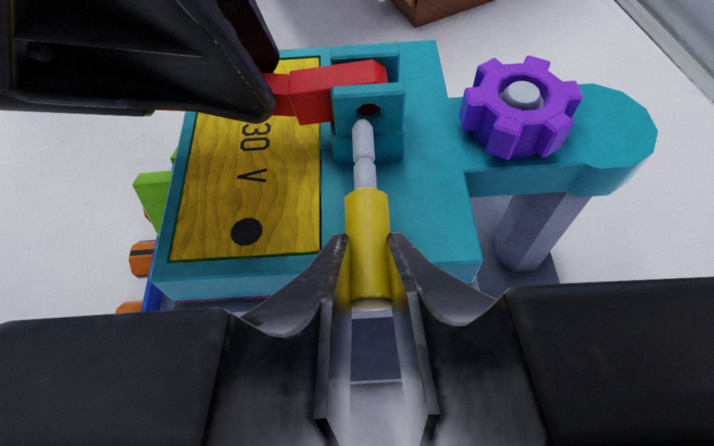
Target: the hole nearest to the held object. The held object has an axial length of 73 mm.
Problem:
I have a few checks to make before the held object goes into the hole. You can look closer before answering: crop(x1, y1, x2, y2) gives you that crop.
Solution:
crop(320, 110, 440, 230)
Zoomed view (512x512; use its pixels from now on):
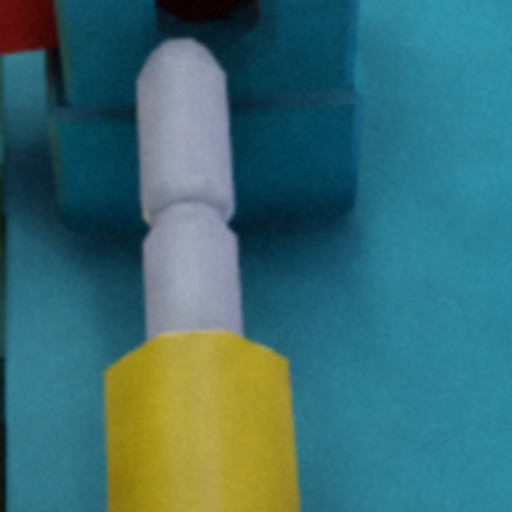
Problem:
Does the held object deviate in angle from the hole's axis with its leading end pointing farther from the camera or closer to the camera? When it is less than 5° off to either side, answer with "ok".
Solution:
ok
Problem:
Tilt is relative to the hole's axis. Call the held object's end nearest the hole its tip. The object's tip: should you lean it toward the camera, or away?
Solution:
away
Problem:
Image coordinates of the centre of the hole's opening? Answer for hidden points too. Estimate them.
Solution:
(209, 22)
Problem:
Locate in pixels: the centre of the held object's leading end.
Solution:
(179, 55)
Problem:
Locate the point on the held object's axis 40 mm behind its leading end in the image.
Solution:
(200, 440)
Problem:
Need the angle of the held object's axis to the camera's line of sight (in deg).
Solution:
50.2°
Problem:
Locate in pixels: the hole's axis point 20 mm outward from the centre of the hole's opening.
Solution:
(219, 192)
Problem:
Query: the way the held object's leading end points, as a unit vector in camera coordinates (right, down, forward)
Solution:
[-0.04, -0.89, 0.45]
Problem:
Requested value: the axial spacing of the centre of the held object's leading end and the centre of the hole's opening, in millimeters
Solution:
3.5 mm
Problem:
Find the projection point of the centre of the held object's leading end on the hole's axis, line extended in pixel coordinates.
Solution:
(210, 50)
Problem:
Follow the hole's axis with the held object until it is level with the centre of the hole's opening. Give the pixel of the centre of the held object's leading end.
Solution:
(178, 27)
